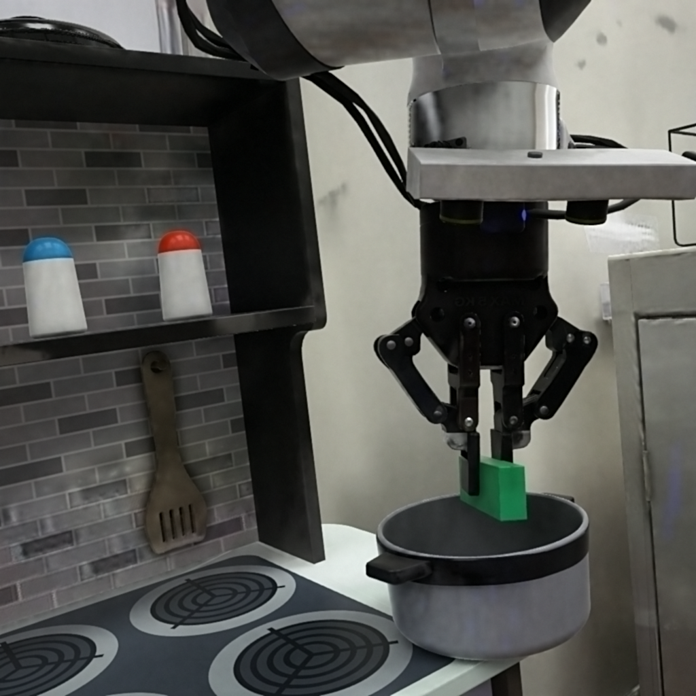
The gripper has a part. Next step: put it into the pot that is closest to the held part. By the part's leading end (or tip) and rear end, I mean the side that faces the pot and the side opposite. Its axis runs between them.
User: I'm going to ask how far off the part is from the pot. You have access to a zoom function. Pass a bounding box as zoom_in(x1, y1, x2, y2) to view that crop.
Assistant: zoom_in(240, 266, 670, 696)
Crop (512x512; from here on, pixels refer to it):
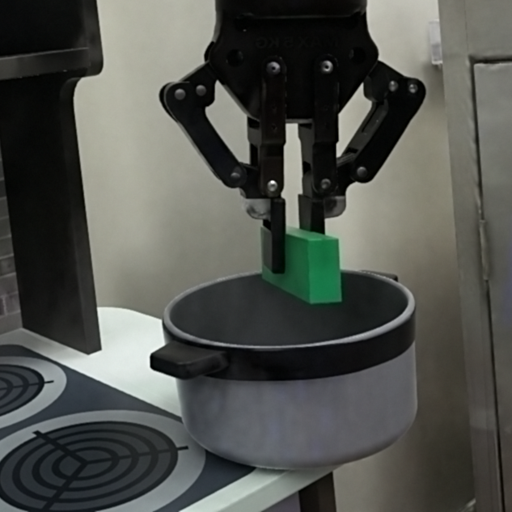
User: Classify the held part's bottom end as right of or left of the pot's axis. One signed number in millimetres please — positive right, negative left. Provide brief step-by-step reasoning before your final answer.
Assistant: Leading end at [298, 289], pot at [285, 302]
Gap along the axis ≈ 8.6 mm
Pushed straight in, it lands at [299, 306]
Its miss has a component of 13.8 px right
Scale that way ≈ 2.02 px/mm
Offset = 13.8 / 2.02 = 6.8 mm
Final answer: 6.8
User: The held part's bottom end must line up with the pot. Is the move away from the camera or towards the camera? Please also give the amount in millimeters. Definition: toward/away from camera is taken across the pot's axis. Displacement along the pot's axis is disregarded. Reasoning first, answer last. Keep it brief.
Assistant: Leading end at [298, 289], pot at [285, 302]
Gap along the axis ≈ 8.6 mm
Pushed straight in, it lands at [299, 306]
Its miss has a component of 5.0 px towards the camera
Scale that way ≈ 0.64 px/mm
Offset = 5.0 / 0.64 = 7.8 mm
Final answer: away, 7.8 mm
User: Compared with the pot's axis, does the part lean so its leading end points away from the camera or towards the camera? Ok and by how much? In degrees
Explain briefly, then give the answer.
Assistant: If it were straight, the part would be seen about 73° from end-on
It's seen about 82° from end-on
Its rear end leans 82 - 73 = 9° away from the camera, so its leading end points towards the camera
Final answer: towards, 9°
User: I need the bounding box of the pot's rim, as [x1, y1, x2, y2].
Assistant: [169, 268, 407, 345]
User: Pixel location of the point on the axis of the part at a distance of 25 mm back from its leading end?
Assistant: [295, 238]
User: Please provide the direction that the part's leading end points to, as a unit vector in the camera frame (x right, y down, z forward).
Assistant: [0.04, 1.00, -0.08]
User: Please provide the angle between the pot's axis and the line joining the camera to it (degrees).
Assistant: 72°
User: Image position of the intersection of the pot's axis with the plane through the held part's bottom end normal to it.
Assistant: [283, 285]
